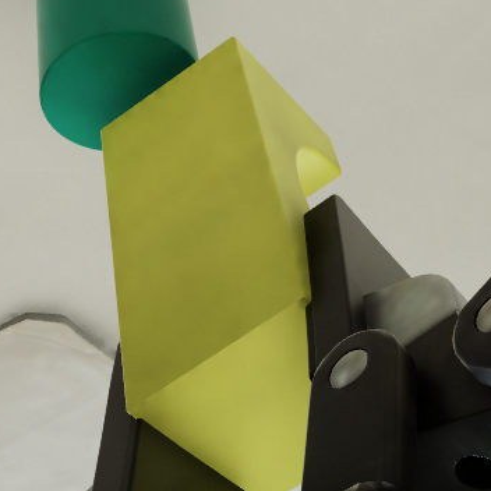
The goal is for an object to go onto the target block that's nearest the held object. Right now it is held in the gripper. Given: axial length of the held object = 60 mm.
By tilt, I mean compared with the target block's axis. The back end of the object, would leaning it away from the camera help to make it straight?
Yes

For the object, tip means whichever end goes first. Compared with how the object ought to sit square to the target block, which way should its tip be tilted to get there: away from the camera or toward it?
Toward it

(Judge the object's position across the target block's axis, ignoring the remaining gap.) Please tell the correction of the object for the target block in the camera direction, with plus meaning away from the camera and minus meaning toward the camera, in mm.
-5 mm

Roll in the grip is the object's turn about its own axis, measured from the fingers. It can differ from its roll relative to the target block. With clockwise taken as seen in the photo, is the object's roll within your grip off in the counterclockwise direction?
No

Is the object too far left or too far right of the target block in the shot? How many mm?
Right, 15 mm
